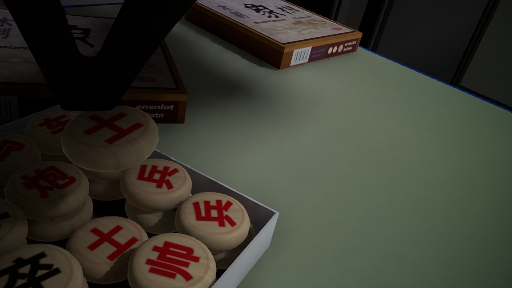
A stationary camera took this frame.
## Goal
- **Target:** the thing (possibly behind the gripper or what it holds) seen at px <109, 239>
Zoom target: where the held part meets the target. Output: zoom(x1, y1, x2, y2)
zoom(0, 78, 210, 288)
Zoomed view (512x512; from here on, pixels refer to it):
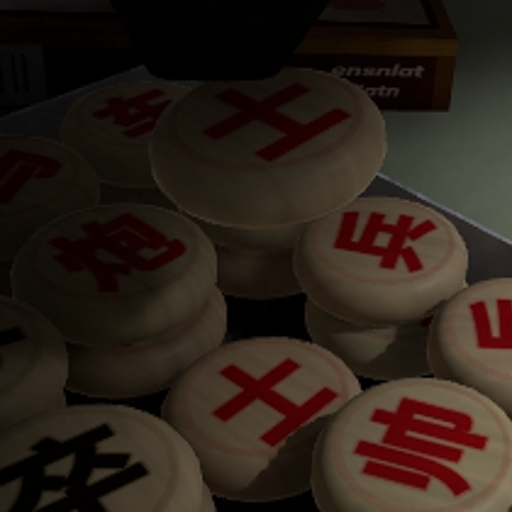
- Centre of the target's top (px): (266, 393)
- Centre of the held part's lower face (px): (275, 170)
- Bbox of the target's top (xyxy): [167, 331, 359, 465]
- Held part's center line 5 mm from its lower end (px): (270, 136)
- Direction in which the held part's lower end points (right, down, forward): [-0.08, 0.81, 0.58]
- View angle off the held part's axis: 54.7°
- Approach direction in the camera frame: [-0.20, 0.83, 0.52]
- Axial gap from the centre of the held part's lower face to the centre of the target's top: 35.1 mm
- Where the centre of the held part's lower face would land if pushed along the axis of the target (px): (269, 380)
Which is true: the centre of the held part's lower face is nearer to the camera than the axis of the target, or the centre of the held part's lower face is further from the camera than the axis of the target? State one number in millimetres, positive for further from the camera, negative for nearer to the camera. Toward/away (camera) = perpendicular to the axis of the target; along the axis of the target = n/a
2.6
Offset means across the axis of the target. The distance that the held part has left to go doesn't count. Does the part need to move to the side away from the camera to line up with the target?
No
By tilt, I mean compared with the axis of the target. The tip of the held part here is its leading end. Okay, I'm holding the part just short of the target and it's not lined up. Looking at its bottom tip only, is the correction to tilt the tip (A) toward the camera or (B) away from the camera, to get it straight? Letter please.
A
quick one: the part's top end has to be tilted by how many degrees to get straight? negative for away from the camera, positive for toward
-1.7°
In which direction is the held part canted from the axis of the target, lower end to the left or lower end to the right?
Right
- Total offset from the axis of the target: 2.6 mm
